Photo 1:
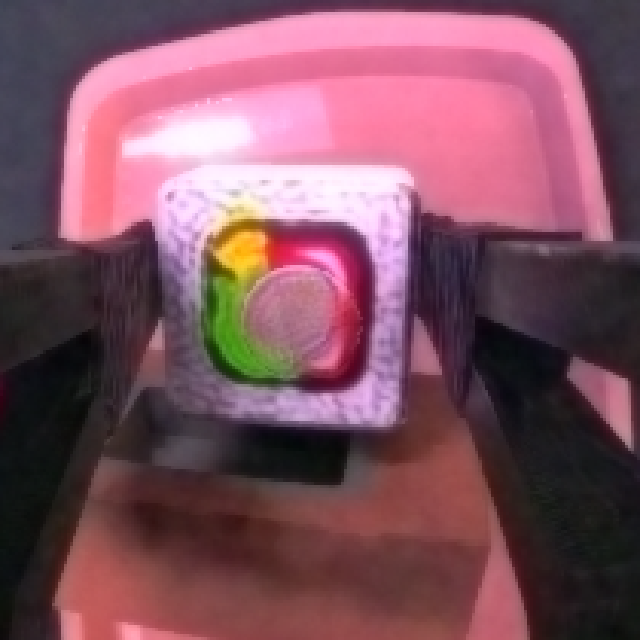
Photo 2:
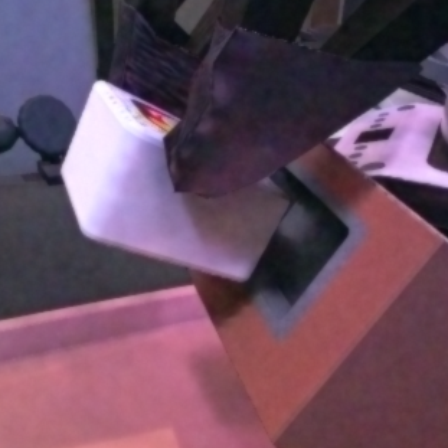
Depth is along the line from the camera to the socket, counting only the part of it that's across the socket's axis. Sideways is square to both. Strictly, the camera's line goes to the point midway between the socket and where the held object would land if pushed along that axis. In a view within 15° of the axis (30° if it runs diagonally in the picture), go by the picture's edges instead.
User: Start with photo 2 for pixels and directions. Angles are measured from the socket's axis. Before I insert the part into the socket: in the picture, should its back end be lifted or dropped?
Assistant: Lifted
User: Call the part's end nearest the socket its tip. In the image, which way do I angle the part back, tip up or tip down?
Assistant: Tip down
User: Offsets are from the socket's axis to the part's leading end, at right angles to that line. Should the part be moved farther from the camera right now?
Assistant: No
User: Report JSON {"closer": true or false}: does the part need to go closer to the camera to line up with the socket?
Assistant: {"closer": true}
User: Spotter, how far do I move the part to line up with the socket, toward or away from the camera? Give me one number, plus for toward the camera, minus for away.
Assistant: +9.6 mm
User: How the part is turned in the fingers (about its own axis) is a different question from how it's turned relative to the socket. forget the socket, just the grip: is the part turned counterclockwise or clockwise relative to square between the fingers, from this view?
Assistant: clockwise
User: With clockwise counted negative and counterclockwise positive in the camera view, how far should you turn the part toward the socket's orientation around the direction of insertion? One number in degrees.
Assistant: -2°
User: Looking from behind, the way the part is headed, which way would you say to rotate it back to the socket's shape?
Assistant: Clockwise.
